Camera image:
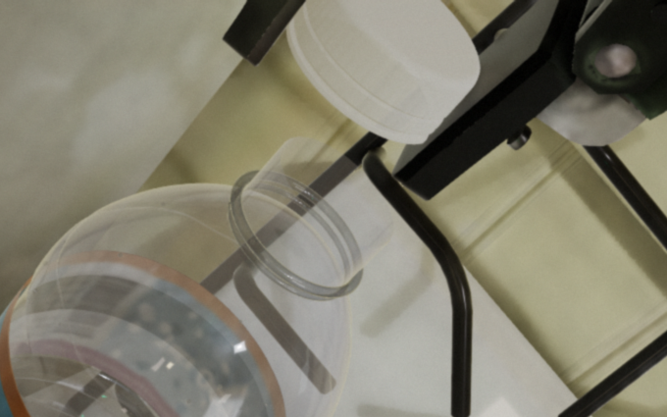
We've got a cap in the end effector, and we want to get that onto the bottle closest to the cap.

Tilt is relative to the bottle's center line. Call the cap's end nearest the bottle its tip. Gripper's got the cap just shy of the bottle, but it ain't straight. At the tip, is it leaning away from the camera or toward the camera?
Away
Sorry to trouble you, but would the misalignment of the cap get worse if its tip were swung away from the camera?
Yes
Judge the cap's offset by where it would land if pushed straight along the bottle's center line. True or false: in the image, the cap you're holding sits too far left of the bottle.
True
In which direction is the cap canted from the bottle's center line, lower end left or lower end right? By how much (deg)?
right, 3°
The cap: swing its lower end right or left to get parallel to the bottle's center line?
left
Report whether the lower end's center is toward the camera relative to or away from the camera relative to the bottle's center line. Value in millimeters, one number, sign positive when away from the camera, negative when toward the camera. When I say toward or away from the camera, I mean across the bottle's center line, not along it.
-3
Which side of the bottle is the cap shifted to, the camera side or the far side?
The camera side, 3 mm.
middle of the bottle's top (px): (302, 229)
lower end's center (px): (366, 75)
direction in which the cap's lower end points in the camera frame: [-0.61, 0.56, 0.56]
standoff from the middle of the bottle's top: 31 mm
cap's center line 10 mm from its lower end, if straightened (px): (407, 28)
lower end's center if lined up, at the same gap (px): (414, 111)
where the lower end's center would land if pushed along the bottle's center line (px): (254, 199)
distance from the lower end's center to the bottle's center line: 10 mm
